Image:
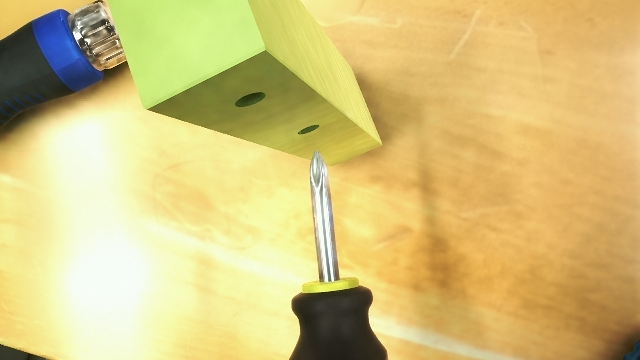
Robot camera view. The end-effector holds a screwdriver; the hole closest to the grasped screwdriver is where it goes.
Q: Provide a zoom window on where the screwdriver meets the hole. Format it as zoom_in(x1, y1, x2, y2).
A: zoom_in(230, 100, 380, 250)
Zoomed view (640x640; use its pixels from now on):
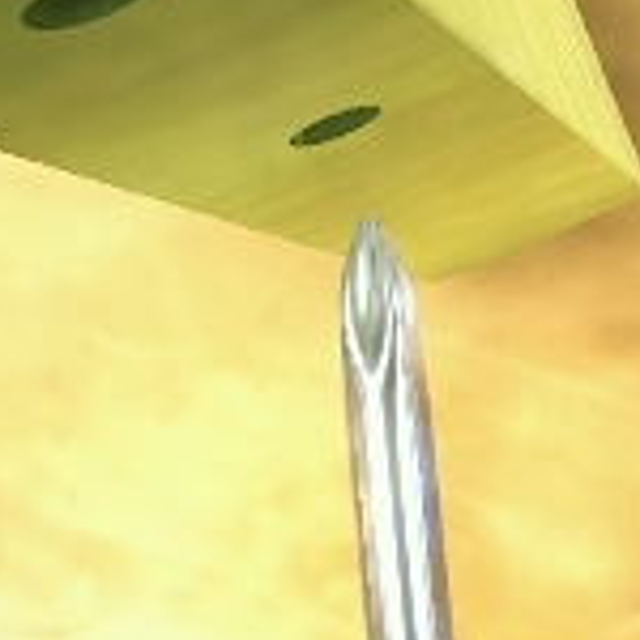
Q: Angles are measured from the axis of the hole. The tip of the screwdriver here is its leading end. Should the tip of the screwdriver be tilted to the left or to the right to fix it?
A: The tip should be tilted to the left.
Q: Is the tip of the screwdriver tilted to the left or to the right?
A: The tip is tilted to the right.
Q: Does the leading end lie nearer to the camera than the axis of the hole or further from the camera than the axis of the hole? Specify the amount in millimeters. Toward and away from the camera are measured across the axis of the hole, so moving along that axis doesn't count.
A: Further, 4 mm
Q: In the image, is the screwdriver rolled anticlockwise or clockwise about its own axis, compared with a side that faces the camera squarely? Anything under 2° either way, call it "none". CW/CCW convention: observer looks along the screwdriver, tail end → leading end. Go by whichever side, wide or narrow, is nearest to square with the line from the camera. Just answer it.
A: Anticlockwise
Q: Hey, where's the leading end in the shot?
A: [369, 219]
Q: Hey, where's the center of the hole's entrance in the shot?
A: [335, 126]
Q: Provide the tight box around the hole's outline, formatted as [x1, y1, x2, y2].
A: [289, 105, 381, 147]
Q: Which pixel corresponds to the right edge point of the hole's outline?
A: [381, 108]
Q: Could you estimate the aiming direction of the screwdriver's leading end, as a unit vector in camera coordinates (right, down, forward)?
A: [-0.10, -0.99, 0.14]
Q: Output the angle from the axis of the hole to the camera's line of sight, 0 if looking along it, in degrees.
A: 76°
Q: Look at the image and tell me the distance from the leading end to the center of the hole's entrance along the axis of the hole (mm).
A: 6 mm
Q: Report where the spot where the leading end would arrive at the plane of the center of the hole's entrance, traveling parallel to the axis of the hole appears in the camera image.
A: [339, 141]
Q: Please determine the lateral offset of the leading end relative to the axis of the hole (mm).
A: 4 mm
